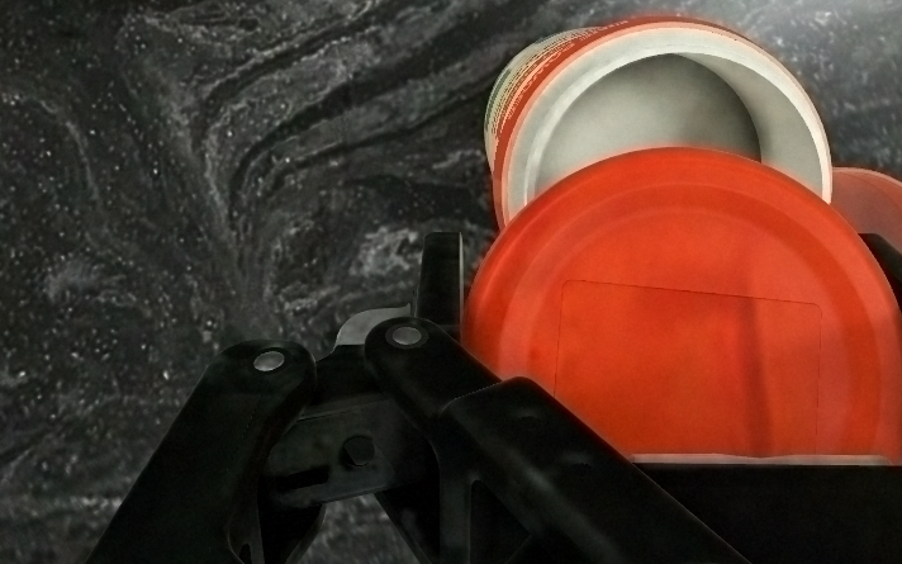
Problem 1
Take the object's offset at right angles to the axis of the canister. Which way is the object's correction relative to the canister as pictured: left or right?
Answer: Right
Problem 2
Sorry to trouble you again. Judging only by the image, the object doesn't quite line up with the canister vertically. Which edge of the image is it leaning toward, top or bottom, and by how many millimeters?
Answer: Bottom, 23 mm
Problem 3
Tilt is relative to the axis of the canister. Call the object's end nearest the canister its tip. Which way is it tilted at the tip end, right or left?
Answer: right
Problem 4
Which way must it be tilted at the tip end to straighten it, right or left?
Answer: left
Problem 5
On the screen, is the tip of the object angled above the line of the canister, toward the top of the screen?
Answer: No
